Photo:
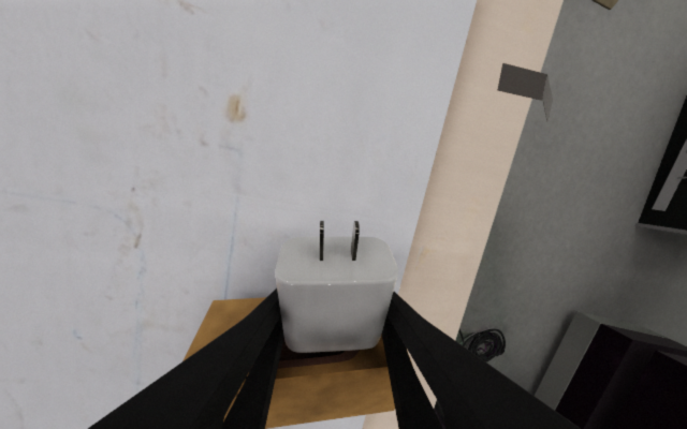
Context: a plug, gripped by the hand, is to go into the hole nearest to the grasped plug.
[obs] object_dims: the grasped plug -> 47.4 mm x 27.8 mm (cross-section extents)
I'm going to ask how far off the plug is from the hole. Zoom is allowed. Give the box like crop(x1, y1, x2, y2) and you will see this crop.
crop(190, 159, 460, 429)
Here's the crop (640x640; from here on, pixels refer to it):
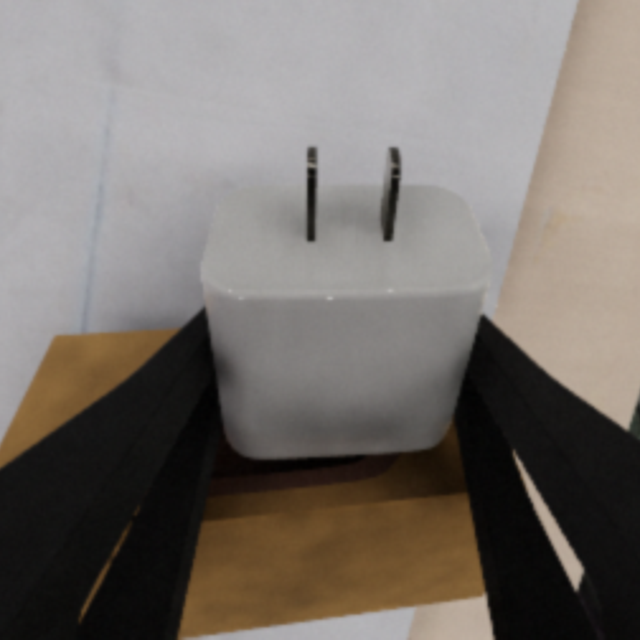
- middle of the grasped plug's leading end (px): (338, 393)
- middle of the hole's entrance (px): (266, 402)
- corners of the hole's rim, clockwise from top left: (165, 351), (366, 339), (385, 462), (130, 487)
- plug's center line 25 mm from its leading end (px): (343, 319)
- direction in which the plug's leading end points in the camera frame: [-0.06, 0.86, 0.51]
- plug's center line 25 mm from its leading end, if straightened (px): (343, 315)
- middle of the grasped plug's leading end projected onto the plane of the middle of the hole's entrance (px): (337, 405)
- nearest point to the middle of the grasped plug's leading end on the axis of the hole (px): (265, 390)
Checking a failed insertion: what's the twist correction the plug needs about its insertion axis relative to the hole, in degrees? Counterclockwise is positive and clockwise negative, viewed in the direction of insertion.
2°
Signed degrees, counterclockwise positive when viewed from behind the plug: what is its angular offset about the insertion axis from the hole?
-2
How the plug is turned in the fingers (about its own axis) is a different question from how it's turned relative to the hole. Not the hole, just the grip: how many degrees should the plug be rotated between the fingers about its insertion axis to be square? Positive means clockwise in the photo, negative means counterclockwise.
3°
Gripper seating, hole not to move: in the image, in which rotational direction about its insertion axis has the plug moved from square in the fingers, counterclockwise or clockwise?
Counterclockwise
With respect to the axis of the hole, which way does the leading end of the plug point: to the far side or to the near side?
far side
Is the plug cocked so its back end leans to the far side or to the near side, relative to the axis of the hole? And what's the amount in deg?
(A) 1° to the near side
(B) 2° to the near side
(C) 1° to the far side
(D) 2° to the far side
B
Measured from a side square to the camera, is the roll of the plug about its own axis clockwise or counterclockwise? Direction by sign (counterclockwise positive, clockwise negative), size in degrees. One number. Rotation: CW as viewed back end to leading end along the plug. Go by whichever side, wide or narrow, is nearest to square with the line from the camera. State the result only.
+6
